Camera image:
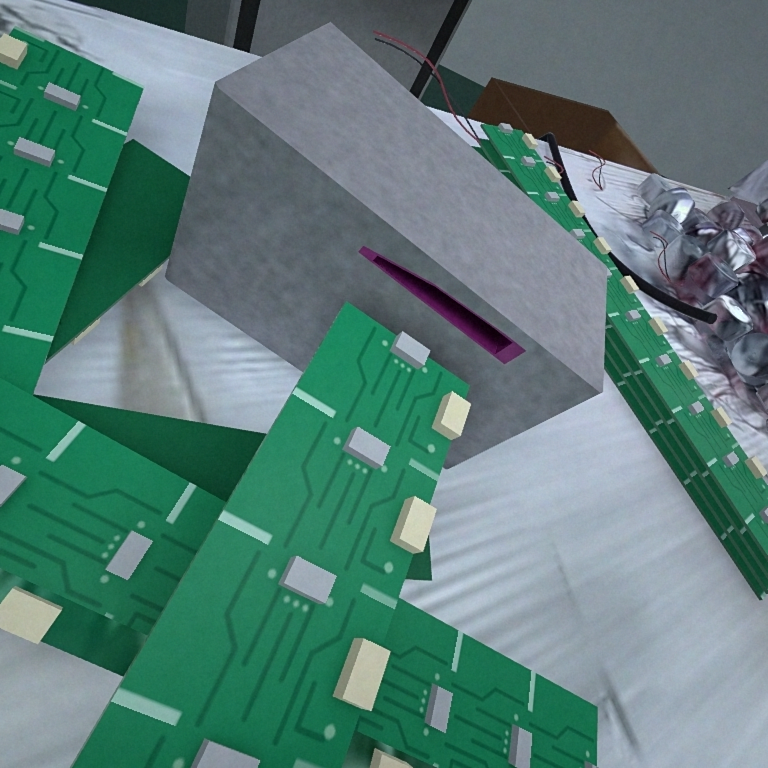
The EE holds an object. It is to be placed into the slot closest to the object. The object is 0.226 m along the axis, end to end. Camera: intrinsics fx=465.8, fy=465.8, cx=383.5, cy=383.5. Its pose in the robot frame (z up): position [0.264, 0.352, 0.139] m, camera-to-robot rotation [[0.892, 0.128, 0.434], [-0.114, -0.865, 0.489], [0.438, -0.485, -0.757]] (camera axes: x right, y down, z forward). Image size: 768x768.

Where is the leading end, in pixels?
(411, 343)
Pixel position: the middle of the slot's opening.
(443, 302)
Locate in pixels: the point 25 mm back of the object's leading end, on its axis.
(364, 450)
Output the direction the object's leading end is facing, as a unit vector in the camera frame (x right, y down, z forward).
[0.35, -0.77, 0.53]
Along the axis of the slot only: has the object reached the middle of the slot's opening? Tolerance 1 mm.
no
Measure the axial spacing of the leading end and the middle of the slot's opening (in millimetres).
8 mm
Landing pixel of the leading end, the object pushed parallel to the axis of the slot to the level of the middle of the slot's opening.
(422, 319)
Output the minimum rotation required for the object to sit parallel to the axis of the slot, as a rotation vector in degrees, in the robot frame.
[-6, 3, -2]
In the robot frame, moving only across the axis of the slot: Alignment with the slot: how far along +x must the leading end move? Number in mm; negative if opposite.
1
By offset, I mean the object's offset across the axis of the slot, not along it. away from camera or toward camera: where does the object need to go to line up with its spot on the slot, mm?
toward camera, 6 mm
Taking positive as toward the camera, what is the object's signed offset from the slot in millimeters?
-6 mm
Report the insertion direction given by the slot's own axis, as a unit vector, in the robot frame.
[0.47, 0.88, 0.00]
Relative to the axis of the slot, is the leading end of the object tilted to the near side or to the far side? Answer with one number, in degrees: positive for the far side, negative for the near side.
-7
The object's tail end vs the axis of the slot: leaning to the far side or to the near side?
far side
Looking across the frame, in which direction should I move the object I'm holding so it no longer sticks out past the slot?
To the right.
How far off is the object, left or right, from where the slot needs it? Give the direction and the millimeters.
3 mm left
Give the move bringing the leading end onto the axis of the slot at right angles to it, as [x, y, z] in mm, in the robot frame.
[1.0, -0.5, 6.8]
